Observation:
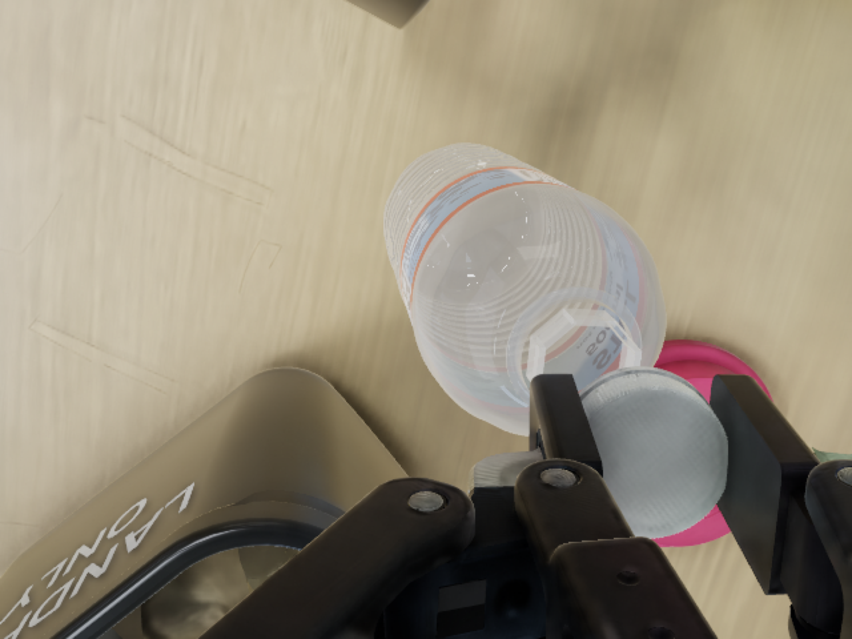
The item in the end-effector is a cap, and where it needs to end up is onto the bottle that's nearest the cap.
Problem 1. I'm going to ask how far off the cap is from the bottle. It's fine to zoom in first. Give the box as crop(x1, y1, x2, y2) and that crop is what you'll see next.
crop(440, 240, 770, 570)
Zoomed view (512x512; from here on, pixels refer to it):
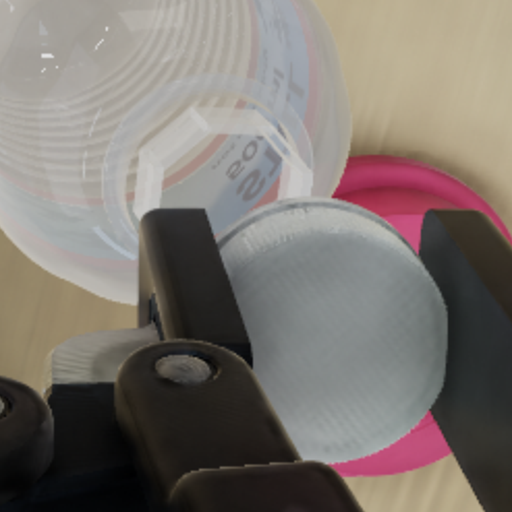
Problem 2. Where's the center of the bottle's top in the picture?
[230, 202]
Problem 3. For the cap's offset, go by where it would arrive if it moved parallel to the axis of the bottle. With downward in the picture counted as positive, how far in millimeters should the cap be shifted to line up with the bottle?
-5.1 mm
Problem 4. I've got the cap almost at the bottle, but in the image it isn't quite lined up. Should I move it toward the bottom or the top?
top
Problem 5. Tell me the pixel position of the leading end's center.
[306, 314]
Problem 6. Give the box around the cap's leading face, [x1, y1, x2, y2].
[183, 196, 430, 429]
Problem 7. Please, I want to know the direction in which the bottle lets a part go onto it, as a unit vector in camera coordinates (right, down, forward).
[-0.11, -0.27, 0.96]
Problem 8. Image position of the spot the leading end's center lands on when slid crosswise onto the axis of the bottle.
[291, 274]
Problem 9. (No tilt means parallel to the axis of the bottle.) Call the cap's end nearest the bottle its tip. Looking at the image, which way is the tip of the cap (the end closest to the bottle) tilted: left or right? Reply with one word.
right
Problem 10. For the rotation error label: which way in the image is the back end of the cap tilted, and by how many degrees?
Left, 8.0°
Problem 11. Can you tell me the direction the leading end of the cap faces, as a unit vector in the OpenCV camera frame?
[0.03, -0.19, 0.98]
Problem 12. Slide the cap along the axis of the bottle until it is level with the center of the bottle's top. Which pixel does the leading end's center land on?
[243, 238]
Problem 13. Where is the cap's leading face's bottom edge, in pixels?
[300, 429]
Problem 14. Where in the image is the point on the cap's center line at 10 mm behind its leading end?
[323, 343]
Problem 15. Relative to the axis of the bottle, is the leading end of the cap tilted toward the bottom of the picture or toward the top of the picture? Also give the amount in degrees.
down, 4.7 deg
